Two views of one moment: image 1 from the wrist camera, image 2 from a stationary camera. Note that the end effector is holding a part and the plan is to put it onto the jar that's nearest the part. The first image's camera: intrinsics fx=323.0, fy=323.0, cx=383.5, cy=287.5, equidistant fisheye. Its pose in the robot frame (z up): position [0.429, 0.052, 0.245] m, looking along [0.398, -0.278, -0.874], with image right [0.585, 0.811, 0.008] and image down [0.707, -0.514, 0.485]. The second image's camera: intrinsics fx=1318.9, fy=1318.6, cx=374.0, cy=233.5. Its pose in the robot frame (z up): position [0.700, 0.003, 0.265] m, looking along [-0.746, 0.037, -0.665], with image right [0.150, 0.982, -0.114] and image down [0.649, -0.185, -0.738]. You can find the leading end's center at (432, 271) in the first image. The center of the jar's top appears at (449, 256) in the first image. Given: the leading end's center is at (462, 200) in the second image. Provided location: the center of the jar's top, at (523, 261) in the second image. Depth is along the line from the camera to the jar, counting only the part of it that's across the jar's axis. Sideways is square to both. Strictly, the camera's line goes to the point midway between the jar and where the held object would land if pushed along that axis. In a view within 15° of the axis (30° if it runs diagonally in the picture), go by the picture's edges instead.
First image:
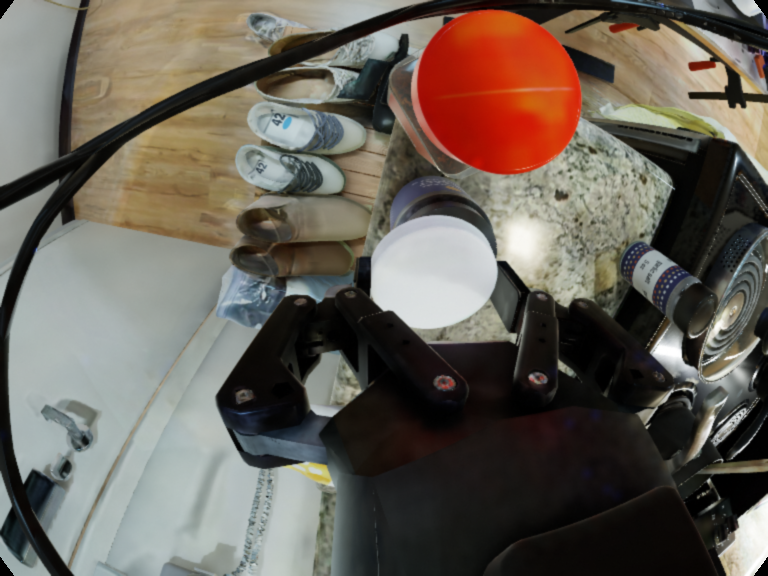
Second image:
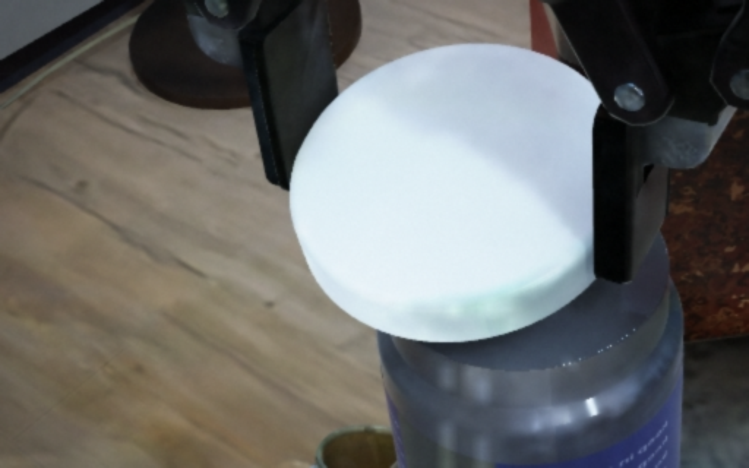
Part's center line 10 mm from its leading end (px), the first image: (434, 283)
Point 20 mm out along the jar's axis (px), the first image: (456, 272)
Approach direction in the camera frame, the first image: [-0.01, -0.49, 0.87]
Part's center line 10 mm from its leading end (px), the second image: (454, 169)
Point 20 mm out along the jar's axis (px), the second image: (519, 186)
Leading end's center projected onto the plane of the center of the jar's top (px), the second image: (467, 254)
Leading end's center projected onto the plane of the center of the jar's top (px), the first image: (428, 259)

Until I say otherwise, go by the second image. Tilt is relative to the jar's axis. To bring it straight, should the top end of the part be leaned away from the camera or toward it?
Lean it 11 degrees away from the camera.

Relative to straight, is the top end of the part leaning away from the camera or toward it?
It leans 11 degrees toward the camera.

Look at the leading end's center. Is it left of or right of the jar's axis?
Left

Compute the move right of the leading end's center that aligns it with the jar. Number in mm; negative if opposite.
11.2

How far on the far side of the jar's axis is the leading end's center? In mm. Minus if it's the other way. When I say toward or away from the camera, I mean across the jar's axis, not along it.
3.4

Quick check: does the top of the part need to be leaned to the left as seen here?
No.

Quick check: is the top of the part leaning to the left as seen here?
Yes.
